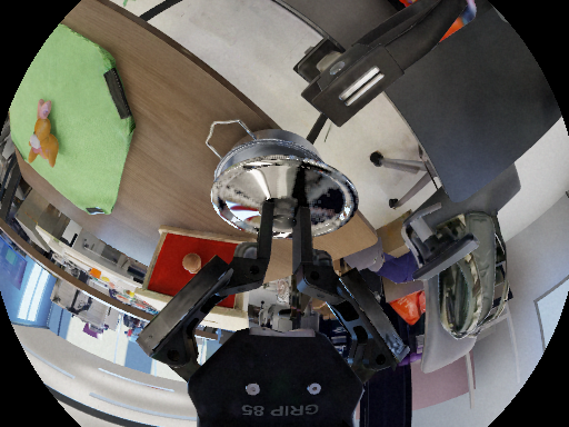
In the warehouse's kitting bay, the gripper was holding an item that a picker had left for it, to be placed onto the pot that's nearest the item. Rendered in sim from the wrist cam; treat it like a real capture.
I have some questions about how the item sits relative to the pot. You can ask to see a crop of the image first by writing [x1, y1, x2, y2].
[140, 40, 440, 340]
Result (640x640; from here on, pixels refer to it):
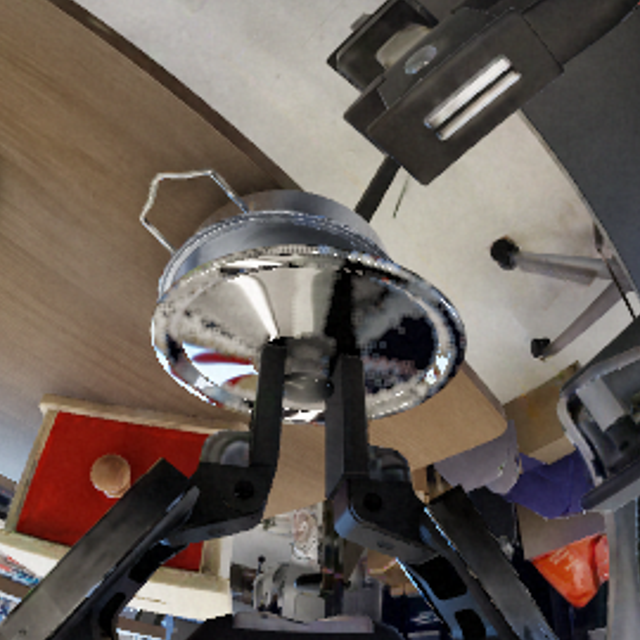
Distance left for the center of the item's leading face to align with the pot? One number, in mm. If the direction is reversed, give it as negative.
9.5
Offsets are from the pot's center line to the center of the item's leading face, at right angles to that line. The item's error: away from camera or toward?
Toward the camera.
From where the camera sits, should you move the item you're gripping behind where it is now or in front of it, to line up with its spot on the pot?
Behind
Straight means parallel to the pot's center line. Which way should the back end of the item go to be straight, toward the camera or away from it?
Toward the camera, by 10°.
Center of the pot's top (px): (282, 325)
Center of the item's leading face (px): (307, 354)
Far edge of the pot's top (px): (278, 402)
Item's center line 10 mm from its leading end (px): (305, 382)
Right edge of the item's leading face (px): (436, 365)
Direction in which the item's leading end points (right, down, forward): [0.05, -0.87, 0.50]
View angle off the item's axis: 58°
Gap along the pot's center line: 26.8 mm
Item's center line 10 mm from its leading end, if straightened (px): (306, 378)
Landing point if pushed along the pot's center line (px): (310, 299)
